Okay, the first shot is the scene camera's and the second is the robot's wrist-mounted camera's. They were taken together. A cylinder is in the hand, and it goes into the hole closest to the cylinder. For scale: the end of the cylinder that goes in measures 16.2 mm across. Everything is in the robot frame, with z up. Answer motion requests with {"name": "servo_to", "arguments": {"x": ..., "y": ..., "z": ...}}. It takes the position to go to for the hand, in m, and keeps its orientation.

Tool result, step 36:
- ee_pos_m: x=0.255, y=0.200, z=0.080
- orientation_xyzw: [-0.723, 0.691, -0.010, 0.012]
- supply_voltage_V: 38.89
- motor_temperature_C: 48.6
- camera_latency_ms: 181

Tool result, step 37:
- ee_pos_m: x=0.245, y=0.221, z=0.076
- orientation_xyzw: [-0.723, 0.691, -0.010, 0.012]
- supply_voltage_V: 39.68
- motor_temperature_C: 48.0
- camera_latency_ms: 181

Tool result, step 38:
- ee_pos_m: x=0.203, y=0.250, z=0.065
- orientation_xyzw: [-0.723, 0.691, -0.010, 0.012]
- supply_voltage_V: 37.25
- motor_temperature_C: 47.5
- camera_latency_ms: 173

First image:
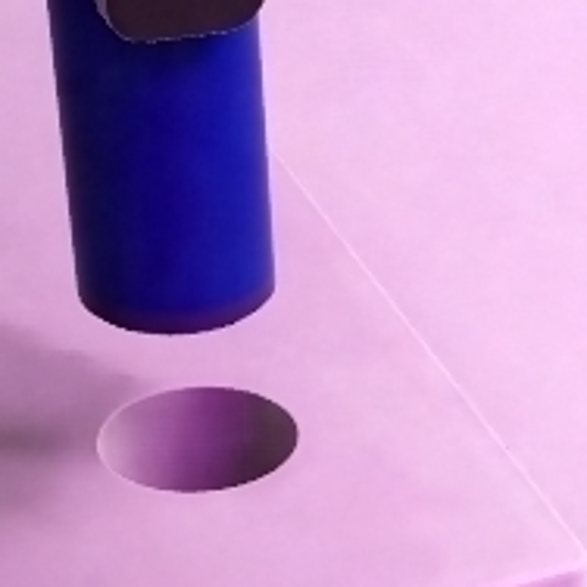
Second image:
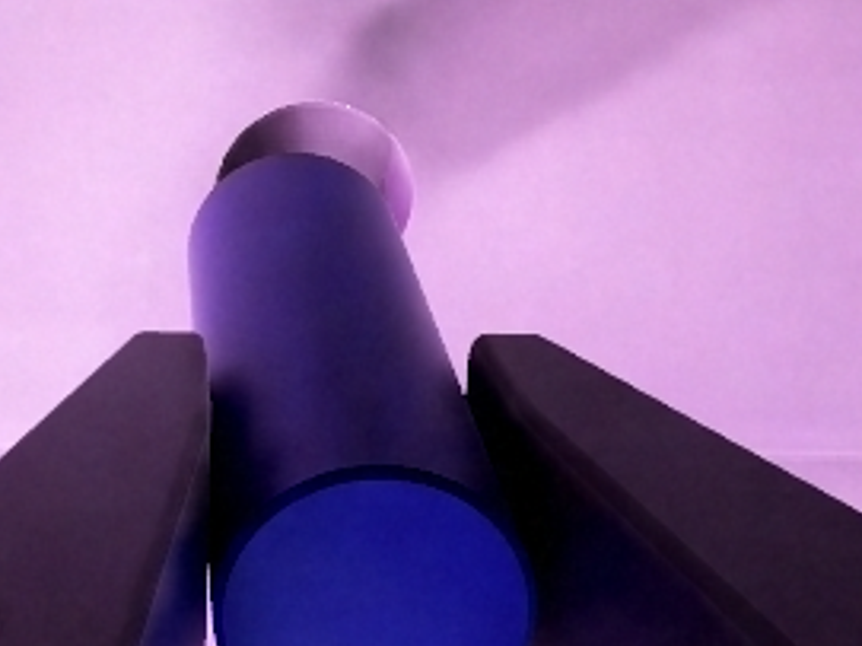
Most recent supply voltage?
37.25 V
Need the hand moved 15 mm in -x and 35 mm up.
{"name": "servo_to", "arguments": {"x": 0.188, "y": 0.250, "z": 0.100}}
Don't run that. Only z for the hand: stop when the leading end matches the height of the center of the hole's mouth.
{"name": "servo_to", "arguments": {"x": 0.203, "y": 0.250, "z": 0.048}}
